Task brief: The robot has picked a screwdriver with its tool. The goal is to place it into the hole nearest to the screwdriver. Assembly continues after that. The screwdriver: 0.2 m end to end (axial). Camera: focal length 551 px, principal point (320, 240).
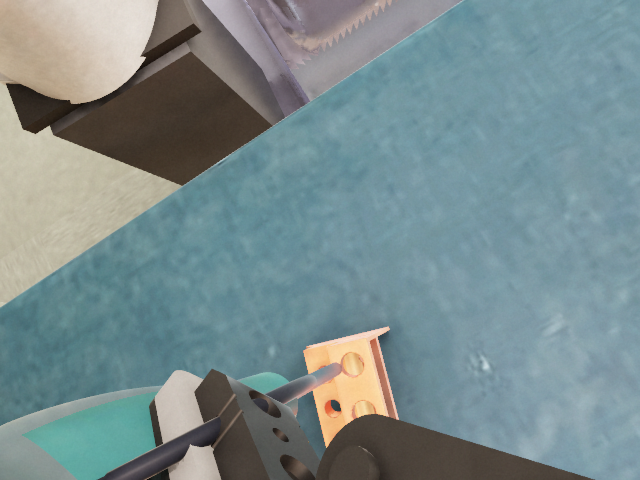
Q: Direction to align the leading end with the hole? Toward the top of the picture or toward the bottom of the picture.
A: Down

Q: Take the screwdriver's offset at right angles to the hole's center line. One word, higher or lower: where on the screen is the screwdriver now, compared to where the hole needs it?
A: higher

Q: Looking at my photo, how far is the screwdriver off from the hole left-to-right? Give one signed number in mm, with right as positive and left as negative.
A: +1.6 mm

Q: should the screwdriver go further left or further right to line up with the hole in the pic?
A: further left

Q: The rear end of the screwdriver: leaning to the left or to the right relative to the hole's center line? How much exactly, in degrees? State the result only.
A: 1.1 degrees left

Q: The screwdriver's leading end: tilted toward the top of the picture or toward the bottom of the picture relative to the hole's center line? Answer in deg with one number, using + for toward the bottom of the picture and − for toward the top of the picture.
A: 0.8

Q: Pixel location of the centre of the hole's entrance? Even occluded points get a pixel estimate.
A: (351, 364)

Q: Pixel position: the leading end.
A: (340, 366)

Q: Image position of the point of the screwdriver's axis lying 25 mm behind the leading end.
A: (326, 373)

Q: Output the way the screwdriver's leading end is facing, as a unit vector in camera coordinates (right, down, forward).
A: [0.26, 0.11, 0.96]

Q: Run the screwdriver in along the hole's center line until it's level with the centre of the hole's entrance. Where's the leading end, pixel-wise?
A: (355, 357)
